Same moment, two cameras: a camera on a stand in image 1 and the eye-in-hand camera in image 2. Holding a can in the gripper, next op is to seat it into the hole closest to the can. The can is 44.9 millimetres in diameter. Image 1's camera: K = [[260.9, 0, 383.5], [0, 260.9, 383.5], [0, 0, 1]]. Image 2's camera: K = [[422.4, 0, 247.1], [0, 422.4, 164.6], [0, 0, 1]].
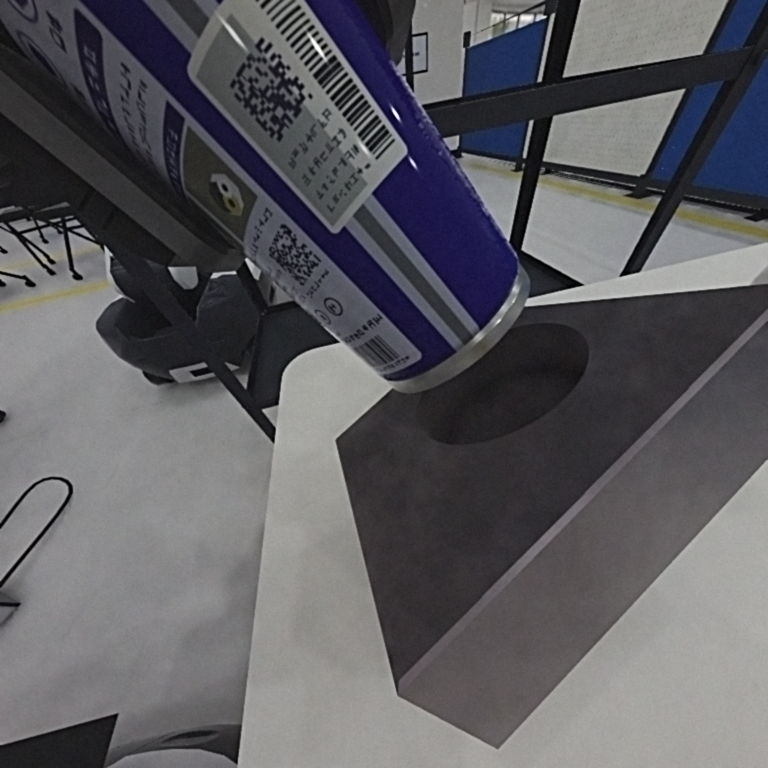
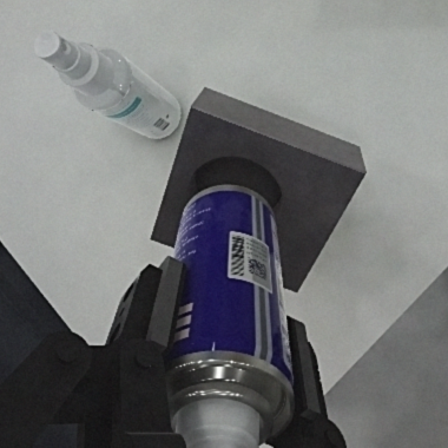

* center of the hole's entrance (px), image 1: [486, 377]
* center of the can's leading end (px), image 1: [448, 331]
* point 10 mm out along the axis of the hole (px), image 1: [469, 351]
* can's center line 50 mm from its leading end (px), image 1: [304, 164]
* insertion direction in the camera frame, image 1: [0.61, 0.72, 0.34]
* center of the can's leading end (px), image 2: [228, 223]
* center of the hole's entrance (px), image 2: [234, 199]
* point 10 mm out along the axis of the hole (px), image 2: [231, 210]
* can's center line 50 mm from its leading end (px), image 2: [224, 304]
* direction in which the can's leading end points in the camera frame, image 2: [-0.01, -0.48, 0.88]
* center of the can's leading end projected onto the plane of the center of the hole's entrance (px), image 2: [234, 203]
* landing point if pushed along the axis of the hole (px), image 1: [480, 377]
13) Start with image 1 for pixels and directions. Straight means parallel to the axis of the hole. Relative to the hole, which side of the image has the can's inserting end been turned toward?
Right
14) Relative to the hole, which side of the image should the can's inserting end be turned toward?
Left
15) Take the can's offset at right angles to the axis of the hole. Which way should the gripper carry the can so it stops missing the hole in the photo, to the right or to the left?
It should carry it to the right.
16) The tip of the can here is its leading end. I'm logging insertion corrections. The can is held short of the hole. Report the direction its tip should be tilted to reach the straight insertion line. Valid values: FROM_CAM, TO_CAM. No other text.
TO_CAM
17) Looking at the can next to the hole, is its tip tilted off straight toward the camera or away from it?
Its tip is tilted off away from the camera.
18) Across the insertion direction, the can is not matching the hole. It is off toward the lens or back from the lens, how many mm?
Back from the lens, 1.6 mm.
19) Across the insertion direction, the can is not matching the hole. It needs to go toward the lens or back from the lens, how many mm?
Toward the lens, 1.6 mm.
